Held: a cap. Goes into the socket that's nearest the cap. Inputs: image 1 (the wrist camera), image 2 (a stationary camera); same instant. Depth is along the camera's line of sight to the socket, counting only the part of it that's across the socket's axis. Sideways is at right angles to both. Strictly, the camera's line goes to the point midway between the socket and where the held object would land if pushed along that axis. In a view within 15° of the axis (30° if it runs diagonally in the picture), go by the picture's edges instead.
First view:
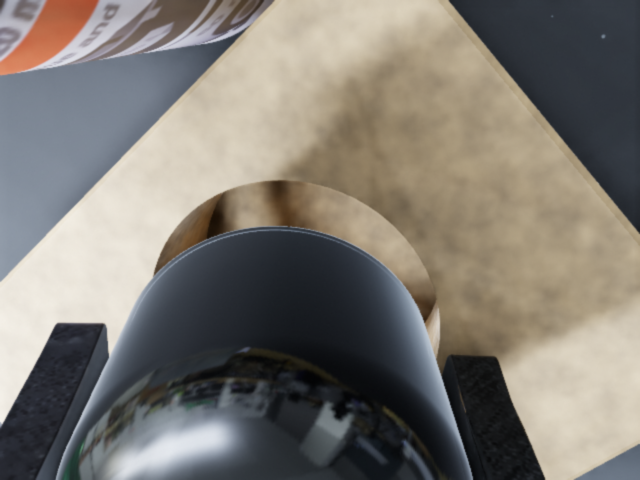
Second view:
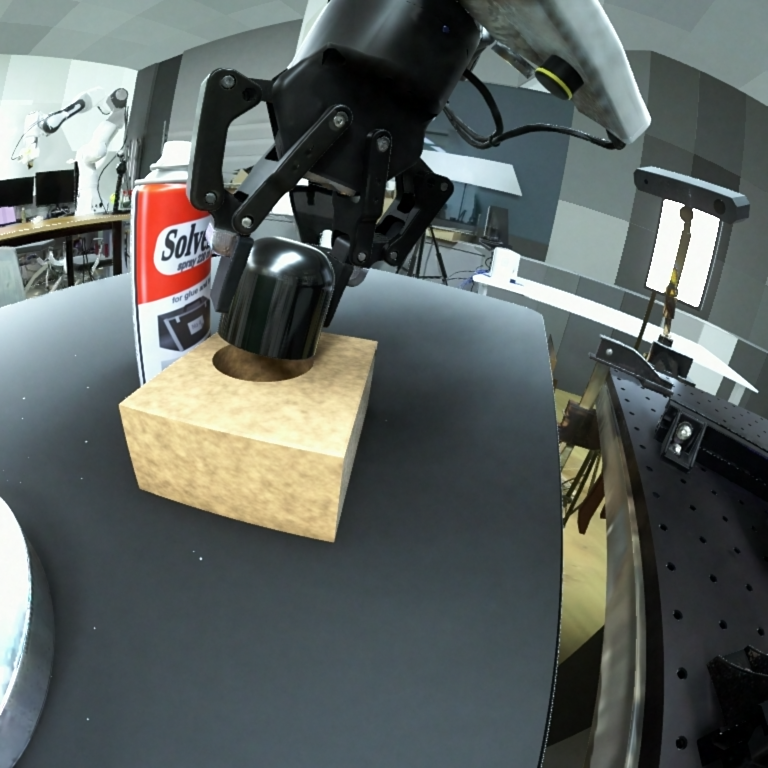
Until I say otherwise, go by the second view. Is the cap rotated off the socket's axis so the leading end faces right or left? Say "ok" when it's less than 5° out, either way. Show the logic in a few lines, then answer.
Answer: Leading end at (266, 340)
50 mm back along its center line: (292, 245)
If it were straight, that would be at (273, 243)
The difference has a component of 20.0 px right
At about 2.05 px/mm, that's 20.0 / 2.05 = 9.8 mm
Its tail end leans asin(9.8 / 50) = 11° that way, so its leading end points left
Final answer: Left
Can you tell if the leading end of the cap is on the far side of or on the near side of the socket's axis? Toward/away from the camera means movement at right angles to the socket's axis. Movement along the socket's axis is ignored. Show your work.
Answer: The second view: leading end at (266, 340), socket at (263, 358)
The first view: leading end at (276, 370), socket at (289, 324)
Let g be the gap along the axis, d the offset away from the second view's camera, and s the offset to the right in the second view
s ≈ 1.7 mm
In the second view it looks 9.5 mm out along the axis: 0.92 g + 0.4 d = 9.5
In the first view it looks 8.0 mm out along the axis: 0.49 g - 0.87 d + 0.03 s = 8.0
Solving: g = 11.5 mm, d = -2.7 mm
Final answer: Near side
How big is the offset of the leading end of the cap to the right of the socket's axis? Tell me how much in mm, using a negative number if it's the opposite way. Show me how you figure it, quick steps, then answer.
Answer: Leading end at (266, 340), socket at (263, 358)
Gap along the axis ≈ 11.5 mm
Pushed straight in, it lands at (266, 360)
Its miss has a component of 3.1 px right
Scale that way ≈ 1.85 px/mm
Offset = 3.1 / 1.85 = 1.7 mm
Final answer: 1.7
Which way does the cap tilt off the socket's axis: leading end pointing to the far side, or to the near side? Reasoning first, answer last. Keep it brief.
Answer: If it were straight, the cap would be seen about 69° from end-on
It's seen about 74° from end-on
Its tail end leans 74 - 69 = 5° to the far side, so its leading end points to the near side
Final answer: Near side
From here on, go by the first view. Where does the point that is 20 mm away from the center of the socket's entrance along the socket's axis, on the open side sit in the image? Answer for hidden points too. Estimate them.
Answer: (261, 379)
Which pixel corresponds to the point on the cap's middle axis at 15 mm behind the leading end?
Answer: (273, 423)
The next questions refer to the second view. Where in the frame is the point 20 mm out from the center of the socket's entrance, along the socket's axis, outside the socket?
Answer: (264, 322)
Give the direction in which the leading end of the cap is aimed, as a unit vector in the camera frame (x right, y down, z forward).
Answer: [-0.32, 0.90, 0.30]
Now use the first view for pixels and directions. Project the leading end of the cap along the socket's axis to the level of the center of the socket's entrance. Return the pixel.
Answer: (291, 339)
